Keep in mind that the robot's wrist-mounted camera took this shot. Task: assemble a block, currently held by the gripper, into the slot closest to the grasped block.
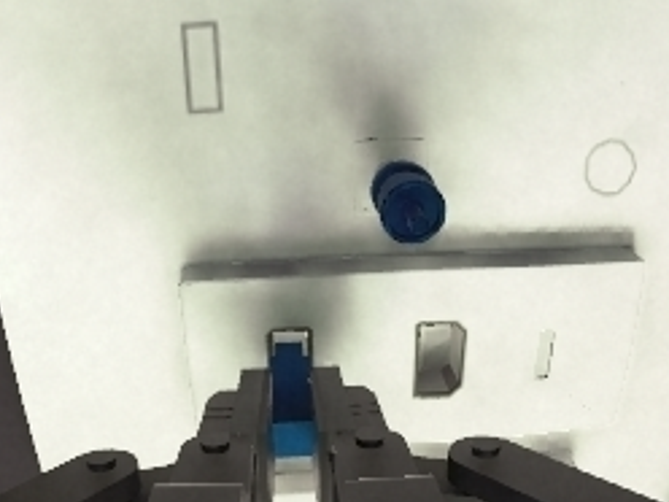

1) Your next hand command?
It's lined up and straight, so slide it straight in.

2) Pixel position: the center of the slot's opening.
(291, 368)

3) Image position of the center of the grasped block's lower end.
(291, 372)

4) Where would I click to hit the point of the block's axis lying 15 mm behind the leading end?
(293, 409)

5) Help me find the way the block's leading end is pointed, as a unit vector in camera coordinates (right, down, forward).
[-0.01, -0.45, 0.89]

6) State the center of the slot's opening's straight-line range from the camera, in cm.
17.3 cm

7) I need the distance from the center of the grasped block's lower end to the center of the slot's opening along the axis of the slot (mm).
2

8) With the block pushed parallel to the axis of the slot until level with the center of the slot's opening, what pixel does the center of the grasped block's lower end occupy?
(291, 367)

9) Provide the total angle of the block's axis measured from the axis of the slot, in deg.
2
